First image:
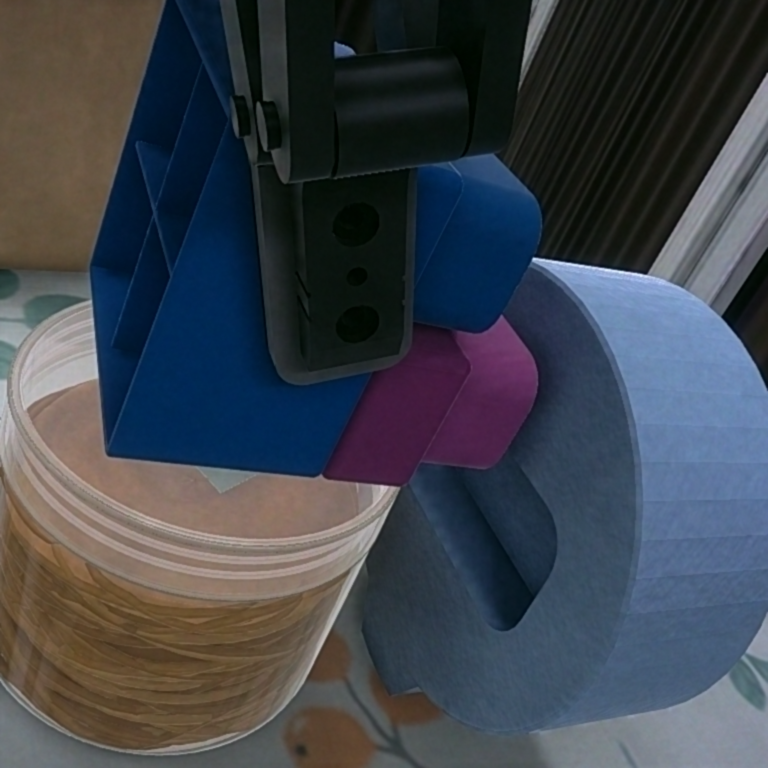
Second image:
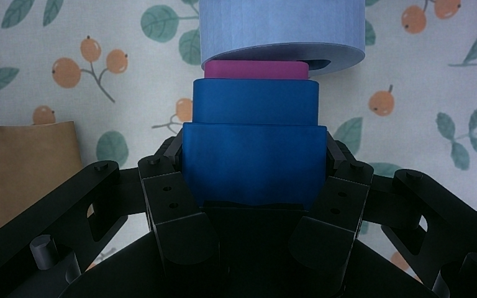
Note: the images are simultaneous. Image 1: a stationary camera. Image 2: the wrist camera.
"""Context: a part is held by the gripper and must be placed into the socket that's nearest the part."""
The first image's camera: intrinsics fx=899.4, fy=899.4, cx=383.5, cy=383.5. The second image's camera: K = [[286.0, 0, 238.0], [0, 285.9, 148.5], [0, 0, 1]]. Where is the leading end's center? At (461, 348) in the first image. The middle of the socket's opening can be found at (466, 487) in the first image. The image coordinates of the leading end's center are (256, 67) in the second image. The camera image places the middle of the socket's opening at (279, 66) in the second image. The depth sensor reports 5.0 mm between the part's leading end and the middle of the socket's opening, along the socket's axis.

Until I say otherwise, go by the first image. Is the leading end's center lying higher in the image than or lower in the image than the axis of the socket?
higher

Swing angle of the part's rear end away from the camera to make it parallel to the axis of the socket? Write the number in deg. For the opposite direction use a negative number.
0

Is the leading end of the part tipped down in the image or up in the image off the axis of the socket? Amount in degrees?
down, 6 degrees

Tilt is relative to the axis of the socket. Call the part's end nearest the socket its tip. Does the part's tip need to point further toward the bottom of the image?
No

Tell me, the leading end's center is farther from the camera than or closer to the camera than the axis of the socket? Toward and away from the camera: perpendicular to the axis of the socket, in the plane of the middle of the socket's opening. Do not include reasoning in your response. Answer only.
closer

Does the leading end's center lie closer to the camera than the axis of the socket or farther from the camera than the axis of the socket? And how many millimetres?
closer, 3 mm
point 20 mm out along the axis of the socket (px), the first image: (389, 488)
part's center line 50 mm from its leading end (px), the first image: (248, 305)
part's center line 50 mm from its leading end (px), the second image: (253, 152)
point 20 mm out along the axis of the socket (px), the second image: (280, 96)
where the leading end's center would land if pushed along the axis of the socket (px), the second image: (255, 58)
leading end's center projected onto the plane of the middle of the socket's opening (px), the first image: (479, 350)
